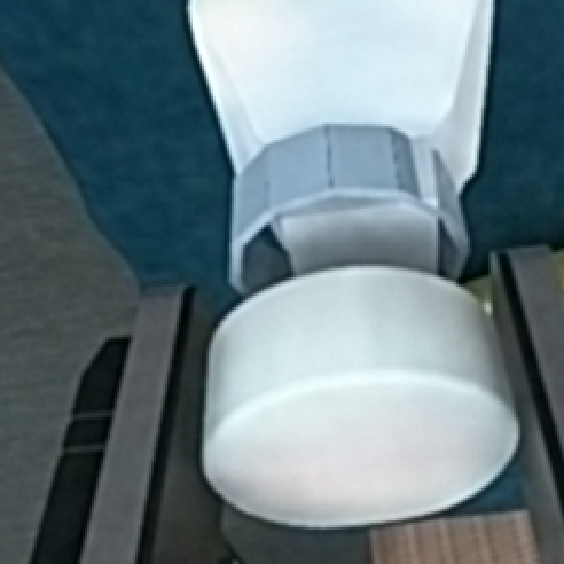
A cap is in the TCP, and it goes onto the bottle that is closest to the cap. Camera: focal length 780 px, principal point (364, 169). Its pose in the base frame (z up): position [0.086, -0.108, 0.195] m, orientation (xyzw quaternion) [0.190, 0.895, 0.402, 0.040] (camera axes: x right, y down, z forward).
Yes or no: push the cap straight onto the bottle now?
No. Swing the cap's rear end 3 degrees further from the camera, pivoting on its leading end. Move the cap 2 mm nearer to the camera. Then push it straight on.
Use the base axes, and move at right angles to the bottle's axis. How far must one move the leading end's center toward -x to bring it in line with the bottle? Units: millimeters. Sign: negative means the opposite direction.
1
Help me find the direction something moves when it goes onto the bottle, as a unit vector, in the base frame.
[0.00, 0.00, -1.00]
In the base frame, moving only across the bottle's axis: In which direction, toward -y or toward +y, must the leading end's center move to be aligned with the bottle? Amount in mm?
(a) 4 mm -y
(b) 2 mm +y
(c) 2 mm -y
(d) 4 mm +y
c
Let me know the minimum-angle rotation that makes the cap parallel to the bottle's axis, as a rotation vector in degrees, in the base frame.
[-3, 1, 0]
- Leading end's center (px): (354, 356)
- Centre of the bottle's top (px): (350, 265)
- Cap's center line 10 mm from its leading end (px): (359, 431)
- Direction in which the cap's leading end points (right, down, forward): [-0.07, -0.70, 0.71]
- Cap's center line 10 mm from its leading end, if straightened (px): (360, 433)
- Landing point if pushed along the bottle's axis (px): (347, 274)
